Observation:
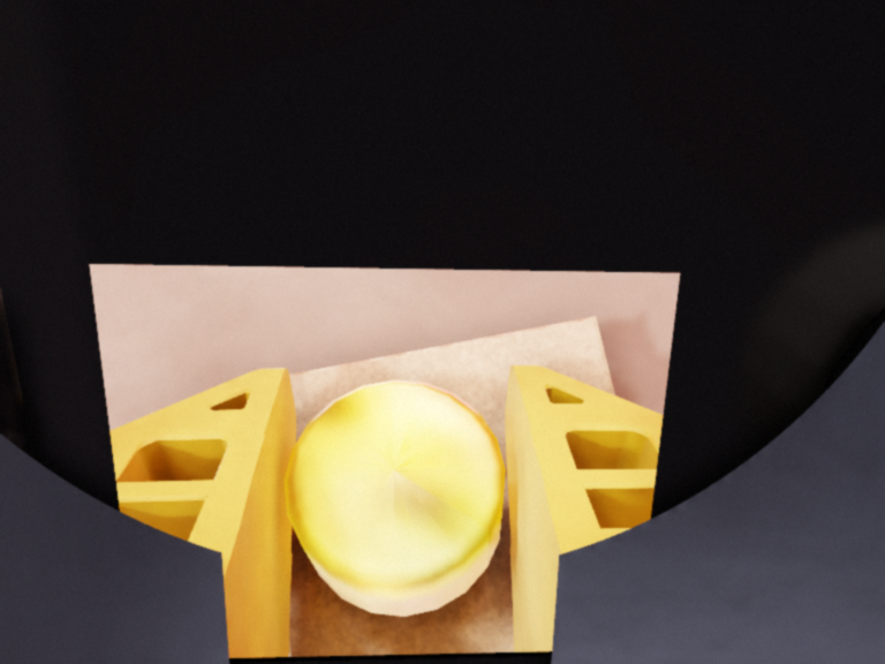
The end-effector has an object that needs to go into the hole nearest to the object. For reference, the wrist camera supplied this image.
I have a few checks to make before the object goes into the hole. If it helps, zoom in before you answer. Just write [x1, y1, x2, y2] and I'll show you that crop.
[130, 254, 540, 664]
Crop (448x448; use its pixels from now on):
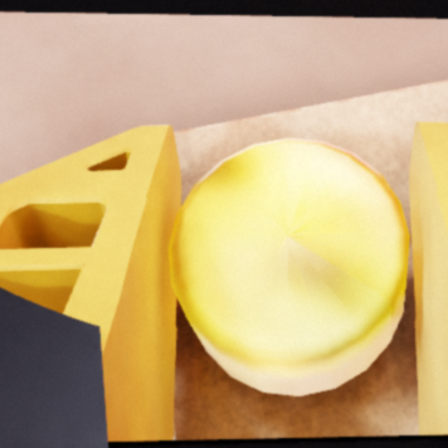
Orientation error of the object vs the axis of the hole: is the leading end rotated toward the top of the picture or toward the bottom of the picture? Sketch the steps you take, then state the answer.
Leading end at [297, 283]
10 mm back along its center line: [292, 257]
If it were straight, that would be at [291, 284]
The difference has a component of 27.4 px toward the top of the picture
At about 7.75 px/mm, that's 27.4 / 7.75 = 3.5 mm
Its tail end leans asin(3.5 / 10) = 20° that way, so its leading end points toward the bottom of the picture
Final answer: down
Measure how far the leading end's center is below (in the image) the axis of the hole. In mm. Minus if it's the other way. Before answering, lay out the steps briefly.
Leading end at [297, 283], hole at [302, 281]
Gap along the axis ≈ 7.7 mm
Pushed straight in, it lands at [301, 282]
Its miss has a component of 1.1 px toward the bottom of the picture
Scale that way ≈ 6.73 px/mm
Offset = 1.1 / 6.73 = 0.2 mm
Final answer: 0.2
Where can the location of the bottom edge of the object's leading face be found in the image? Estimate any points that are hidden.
[292, 396]
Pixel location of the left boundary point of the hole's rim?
[198, 281]
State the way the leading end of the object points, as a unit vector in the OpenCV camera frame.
[0.03, 0.56, 0.83]
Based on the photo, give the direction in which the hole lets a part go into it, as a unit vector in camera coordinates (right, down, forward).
[0.03, 0.23, 0.97]
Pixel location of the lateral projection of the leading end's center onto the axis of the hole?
[298, 282]
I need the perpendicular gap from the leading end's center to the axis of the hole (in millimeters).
0.2
